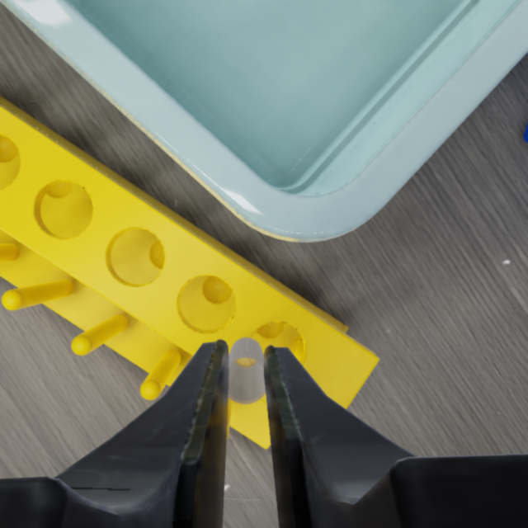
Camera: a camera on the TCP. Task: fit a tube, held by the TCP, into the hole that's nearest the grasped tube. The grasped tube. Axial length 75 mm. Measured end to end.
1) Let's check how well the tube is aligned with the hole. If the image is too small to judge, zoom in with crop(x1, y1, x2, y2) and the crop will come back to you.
crop(90, 230, 320, 460)
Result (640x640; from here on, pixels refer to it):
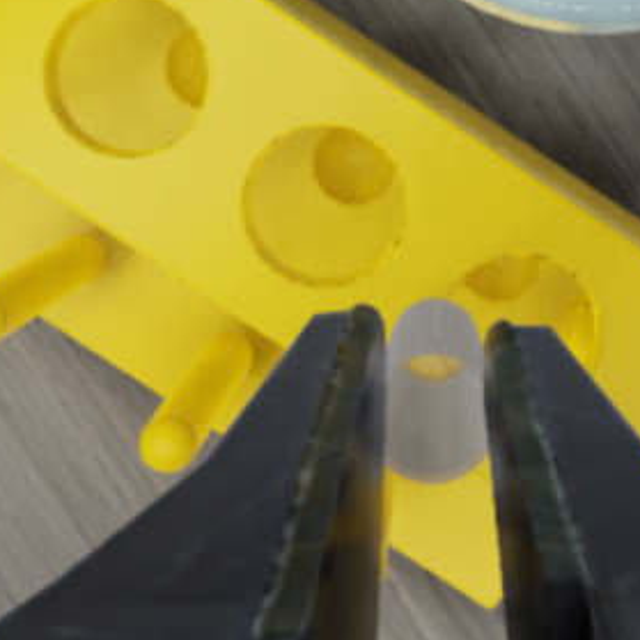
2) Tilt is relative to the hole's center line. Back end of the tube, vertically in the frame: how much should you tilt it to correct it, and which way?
5°, down
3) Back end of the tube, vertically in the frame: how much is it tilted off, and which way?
5°, up
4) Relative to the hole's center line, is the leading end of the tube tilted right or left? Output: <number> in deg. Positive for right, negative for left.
0
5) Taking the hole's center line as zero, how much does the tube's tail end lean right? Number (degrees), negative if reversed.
0
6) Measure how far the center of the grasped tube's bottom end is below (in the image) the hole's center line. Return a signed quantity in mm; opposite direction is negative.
-0.3
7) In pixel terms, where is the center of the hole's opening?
x=520, y=335
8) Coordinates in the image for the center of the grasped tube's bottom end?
x=435, y=338
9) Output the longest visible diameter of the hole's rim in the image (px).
160 px
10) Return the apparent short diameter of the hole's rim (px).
158 px
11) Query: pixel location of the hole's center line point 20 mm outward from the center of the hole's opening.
x=528, y=363
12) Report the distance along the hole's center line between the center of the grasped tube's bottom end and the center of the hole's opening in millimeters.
Unclear from nearly end-on: roughly 0 to 17 mm. A side view would help.
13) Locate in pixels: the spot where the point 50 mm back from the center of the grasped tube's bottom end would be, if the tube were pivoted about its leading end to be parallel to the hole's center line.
x=434, y=425
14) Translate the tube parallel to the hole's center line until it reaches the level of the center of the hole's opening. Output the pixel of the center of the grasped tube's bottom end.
x=435, y=333
